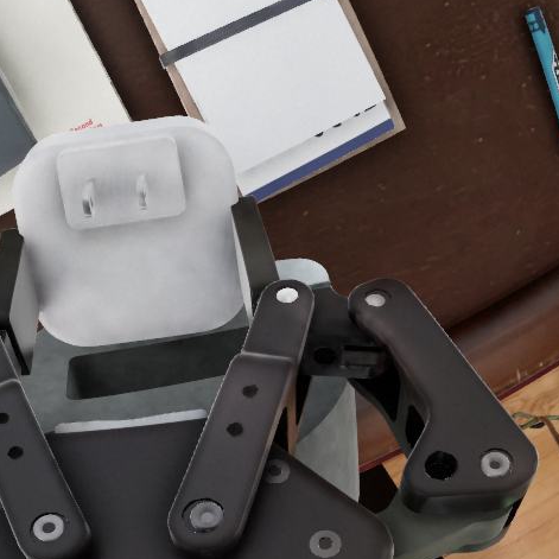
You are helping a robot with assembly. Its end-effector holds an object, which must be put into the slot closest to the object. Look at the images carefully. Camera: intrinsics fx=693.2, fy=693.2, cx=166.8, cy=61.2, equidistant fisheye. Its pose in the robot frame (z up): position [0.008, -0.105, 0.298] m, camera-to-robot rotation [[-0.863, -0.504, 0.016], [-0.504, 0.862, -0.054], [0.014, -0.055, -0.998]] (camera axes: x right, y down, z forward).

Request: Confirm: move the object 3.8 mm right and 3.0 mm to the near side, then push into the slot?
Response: Not yet. Swing the object's rear end 2° left and 3° to the near side, pivoting on its leading end. Then make that move, and guide it straight in.

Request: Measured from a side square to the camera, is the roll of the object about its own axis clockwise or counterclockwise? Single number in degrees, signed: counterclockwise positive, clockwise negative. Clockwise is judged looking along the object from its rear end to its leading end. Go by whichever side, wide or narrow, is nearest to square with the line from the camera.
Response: -5

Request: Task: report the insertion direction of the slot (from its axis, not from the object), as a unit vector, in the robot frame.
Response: [-0.64, 0.73, -0.23]

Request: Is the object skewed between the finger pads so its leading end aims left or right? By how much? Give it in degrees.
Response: 0°

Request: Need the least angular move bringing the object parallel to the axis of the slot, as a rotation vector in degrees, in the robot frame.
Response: [-2, -1, 2]

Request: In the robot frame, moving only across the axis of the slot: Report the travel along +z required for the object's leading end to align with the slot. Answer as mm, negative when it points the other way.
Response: 2.7
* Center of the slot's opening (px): (169, 362)
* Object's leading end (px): (147, 325)
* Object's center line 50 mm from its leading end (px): (119, 164)
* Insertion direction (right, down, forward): [0.18, 0.97, 0.18]
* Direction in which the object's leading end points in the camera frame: [0.14, 0.98, 0.13]
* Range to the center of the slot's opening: 21.2 cm
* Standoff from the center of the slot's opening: 13.0 mm
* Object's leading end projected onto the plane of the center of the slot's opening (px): (155, 360)
